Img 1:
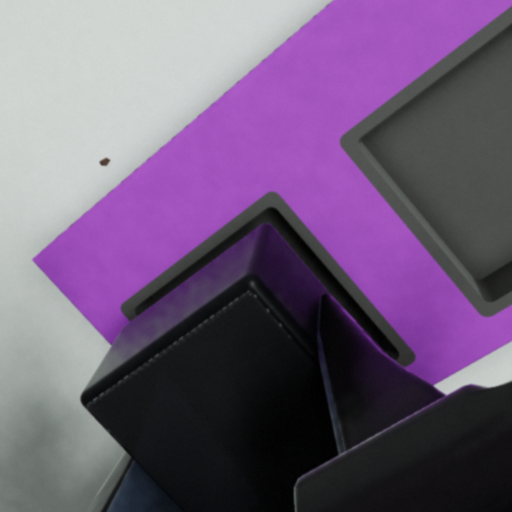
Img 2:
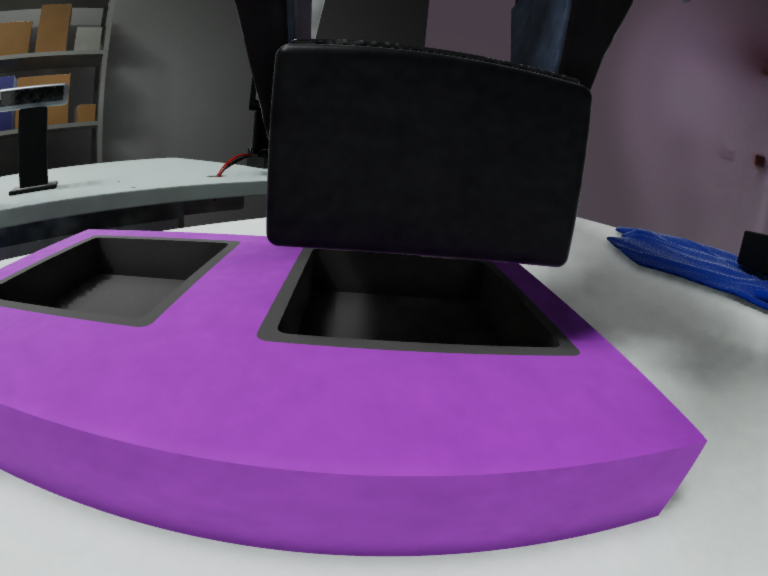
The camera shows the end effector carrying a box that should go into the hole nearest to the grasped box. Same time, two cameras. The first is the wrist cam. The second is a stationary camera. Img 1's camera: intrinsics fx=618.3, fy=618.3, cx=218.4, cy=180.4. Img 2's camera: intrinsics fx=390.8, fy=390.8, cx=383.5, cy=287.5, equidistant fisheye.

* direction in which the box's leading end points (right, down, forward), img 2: [-0.09, 0.93, 0.35]
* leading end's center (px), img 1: (257, 350)
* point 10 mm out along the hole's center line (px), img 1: (258, 353)
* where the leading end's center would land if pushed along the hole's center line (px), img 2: (401, 289)
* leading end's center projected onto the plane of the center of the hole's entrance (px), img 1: (264, 320)
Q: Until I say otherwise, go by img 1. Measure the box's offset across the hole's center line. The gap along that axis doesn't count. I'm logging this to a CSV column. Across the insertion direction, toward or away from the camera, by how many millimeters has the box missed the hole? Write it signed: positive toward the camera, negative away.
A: 3.5
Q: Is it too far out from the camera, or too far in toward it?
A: Too far in toward the camera, 3.5 mm.
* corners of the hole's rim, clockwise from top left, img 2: (313, 248), (484, 262), (563, 347), (275, 332)
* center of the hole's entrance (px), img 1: (262, 332)
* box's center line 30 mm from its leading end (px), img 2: (422, 80)
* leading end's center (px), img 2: (408, 224)
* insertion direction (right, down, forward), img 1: [0.18, -0.29, 0.94]
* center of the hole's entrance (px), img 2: (411, 286)
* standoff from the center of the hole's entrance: 14.4 mm
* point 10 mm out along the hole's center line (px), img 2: (416, 243)
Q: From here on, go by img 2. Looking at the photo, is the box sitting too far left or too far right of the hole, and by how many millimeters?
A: Too far left, 2.2 mm
